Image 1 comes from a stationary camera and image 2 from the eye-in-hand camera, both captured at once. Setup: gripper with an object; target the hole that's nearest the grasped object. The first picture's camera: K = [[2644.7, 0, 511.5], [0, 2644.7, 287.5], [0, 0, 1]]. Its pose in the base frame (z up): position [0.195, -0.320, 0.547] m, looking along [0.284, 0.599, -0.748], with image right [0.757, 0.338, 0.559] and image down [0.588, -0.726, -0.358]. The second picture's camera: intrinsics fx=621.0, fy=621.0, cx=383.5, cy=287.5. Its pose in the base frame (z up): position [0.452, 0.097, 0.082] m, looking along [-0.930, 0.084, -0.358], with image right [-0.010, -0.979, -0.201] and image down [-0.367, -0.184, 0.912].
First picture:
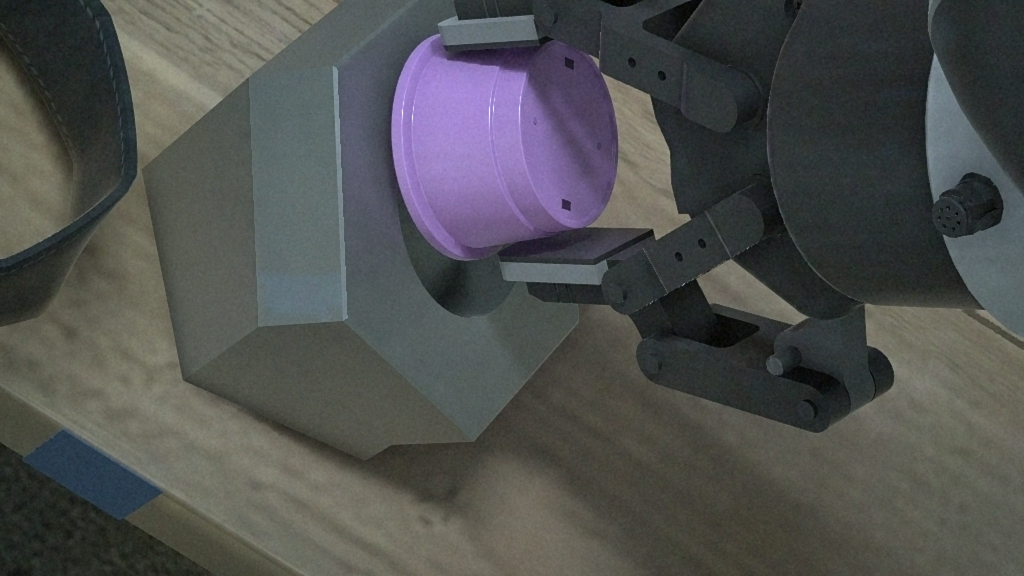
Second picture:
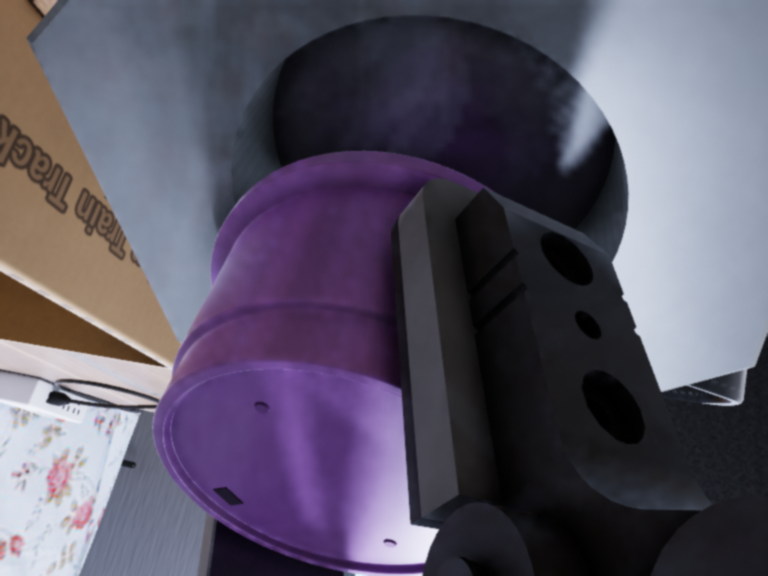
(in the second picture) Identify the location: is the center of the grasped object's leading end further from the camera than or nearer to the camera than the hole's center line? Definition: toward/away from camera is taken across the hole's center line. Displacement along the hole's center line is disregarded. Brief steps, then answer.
The second picture: leading end at [384, 306], hole at [419, 217]
The first picture: leading end at [456, 147], hole at [465, 201]
Let g be the gap along the axis, d the offset away from the second picture's camera, and s the offset to the right in the second picture
s ≈ -1.9 mm
In the second picture it looks 15.6 mm out along the axis: 0.59 g + 0.81 d + 0.01 s = 15.6
In the first picture it looks -0.9 mm out along the axis: 0.83 g - 0.33 d - 0.45 s = -0.9
Solving: g = 4.3 mm, d = 16.1 mm
Answer: Further

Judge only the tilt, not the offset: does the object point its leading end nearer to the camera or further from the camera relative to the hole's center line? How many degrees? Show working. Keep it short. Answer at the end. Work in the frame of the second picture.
Leading end at [384, 306]
30 mm back along its center line: [338, 460]
If it were straight, that would be at [342, 462]
The difference has a component of 0.7 px nearer to the camera
At about 4.07 px/mm, that's 0.7 / 4.07 = 0.2 mm
Its tail end leans asin(0.2 / 30) = 0° that way
Answer: 0°

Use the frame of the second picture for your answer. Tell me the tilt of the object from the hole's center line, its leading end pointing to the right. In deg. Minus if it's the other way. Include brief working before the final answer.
Leading end at [384, 306]
30 mm back along its center line: [338, 460]
If it were straight, that would be at [342, 462]
The difference has a component of 4.4 px to the left
At about 7.63 px/mm, that's 4.4 / 7.63 = 0.6 mm
Its tail end leans asin(0.6 / 30) = 1° that way, so its leading end points to the right
Answer: 1

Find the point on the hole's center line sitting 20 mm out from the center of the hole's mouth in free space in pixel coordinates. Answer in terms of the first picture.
[530, 195]

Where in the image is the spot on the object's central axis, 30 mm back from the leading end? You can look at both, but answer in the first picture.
[556, 135]

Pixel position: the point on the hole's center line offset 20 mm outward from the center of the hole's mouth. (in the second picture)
[397, 306]

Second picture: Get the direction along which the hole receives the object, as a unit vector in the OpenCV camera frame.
[0.18, -0.66, 0.73]

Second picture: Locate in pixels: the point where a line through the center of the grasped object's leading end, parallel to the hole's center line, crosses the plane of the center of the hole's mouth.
[389, 289]

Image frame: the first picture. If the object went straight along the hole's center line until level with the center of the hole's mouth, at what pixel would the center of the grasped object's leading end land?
[442, 148]

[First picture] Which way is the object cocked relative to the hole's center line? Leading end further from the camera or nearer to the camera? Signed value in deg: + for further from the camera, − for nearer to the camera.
-1

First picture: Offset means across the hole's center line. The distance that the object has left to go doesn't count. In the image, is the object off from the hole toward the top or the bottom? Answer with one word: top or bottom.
top

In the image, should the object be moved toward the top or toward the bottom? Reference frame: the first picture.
Bottom

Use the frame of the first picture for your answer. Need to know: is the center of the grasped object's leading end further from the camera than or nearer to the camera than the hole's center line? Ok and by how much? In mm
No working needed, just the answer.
Nearer, 7.9 mm

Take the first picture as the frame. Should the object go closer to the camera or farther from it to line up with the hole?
Farther
